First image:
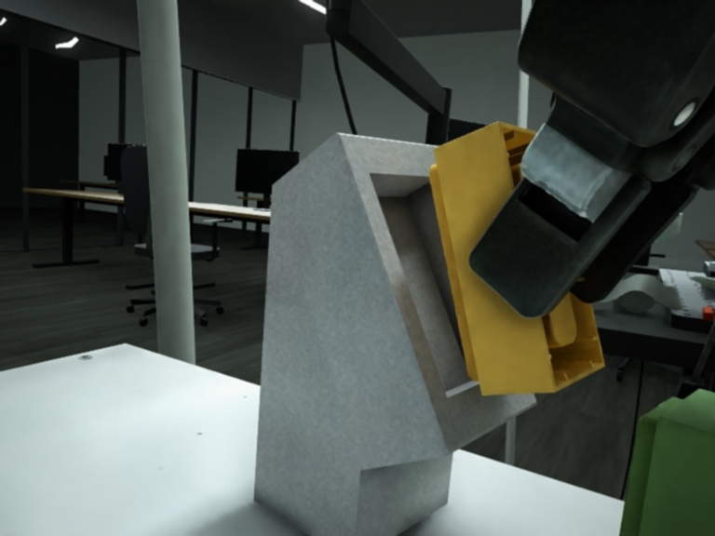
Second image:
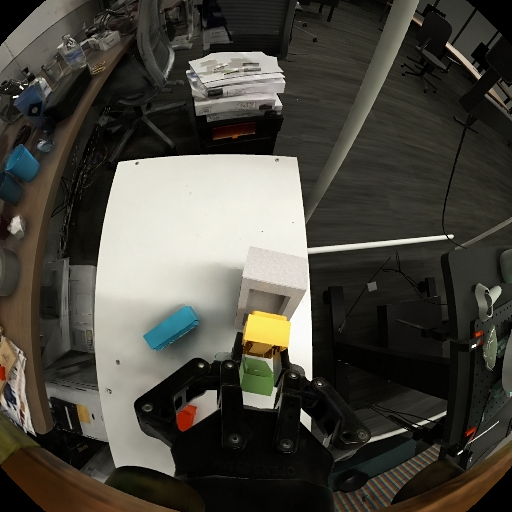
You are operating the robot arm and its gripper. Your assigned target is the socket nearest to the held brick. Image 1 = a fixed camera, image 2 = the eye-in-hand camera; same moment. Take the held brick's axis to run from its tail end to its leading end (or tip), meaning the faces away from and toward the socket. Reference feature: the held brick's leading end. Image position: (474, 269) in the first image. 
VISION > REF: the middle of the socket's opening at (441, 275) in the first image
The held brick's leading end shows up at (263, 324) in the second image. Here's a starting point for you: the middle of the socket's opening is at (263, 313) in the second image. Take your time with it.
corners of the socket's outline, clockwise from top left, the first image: (368, 172), (436, 177), (509, 370), (447, 397)
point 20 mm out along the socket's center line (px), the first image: (498, 249)
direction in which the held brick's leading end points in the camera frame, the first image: [-0.71, 0.19, 0.68]
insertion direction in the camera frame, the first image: [-0.66, 0.35, 0.67]
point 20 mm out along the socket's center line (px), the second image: (260, 333)
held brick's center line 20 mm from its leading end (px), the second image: (260, 346)
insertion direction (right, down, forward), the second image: [0.15, -0.70, 0.69]
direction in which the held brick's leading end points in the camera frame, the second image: [0.16, -0.81, 0.56]
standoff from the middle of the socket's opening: 10 mm
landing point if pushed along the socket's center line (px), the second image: (265, 314)
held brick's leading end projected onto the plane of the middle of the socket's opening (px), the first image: (447, 280)
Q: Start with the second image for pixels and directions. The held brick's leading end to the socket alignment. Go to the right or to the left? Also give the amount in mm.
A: left, 2 mm
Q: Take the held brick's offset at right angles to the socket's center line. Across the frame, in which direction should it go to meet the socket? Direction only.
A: left
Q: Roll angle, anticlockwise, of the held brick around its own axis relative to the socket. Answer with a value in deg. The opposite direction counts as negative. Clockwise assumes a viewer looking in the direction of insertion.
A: -1.2
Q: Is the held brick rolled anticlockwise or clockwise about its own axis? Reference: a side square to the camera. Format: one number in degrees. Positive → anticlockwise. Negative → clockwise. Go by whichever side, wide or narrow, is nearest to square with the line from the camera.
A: -7.1
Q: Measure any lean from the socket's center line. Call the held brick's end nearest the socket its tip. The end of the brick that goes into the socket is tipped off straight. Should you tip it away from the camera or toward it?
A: away
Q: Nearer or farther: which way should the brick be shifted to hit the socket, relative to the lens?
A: Nearer
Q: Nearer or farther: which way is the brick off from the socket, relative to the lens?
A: Farther
